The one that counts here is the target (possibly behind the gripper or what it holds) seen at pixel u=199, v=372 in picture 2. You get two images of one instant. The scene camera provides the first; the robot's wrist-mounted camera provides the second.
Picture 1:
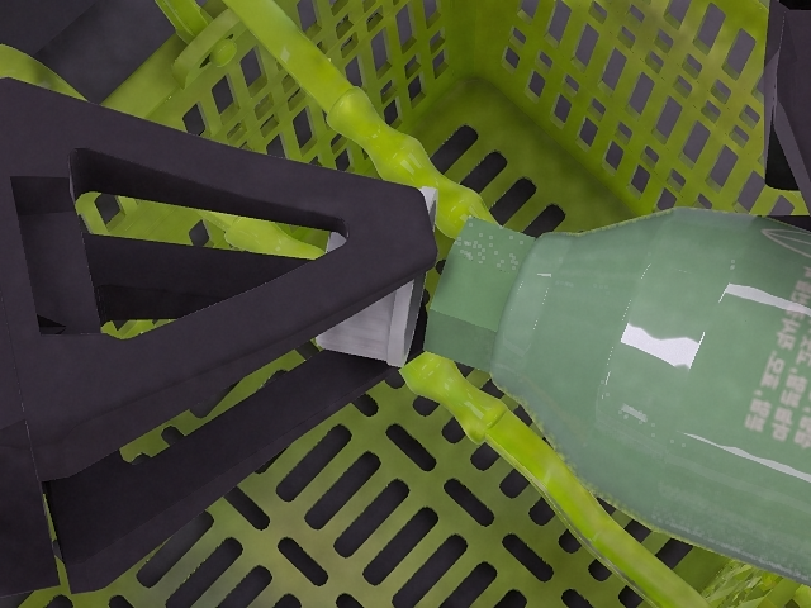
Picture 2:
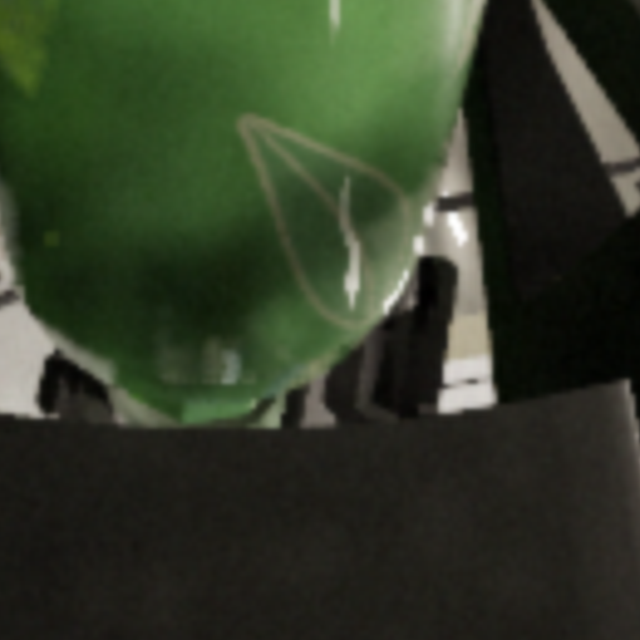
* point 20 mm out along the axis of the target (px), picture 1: [529, 299]
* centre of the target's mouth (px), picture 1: [418, 278]
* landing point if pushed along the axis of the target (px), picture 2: [201, 372]
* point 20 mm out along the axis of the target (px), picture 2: [189, 336]
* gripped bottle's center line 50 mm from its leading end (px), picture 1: [718, 377]

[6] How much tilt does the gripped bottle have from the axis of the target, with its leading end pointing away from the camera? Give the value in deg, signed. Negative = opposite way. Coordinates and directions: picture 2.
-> -8.2

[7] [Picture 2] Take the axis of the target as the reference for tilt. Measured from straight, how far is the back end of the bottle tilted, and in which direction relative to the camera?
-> 8.2°, away from the camera
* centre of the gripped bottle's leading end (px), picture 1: [450, 284]
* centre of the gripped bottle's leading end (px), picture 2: [198, 362]
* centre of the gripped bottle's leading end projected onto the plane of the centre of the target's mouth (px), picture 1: [418, 277]
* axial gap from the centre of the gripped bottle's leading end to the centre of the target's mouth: 6 mm

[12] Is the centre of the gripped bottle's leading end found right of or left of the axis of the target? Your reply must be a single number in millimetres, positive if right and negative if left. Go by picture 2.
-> 0
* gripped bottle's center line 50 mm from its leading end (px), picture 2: [207, 197]

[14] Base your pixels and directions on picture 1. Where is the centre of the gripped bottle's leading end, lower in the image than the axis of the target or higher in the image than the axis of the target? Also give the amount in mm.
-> 0 mm

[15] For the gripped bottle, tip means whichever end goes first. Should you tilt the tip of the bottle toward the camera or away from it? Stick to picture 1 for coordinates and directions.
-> toward

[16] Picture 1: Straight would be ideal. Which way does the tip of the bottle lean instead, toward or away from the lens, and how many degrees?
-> Away from the lens, 7.7°
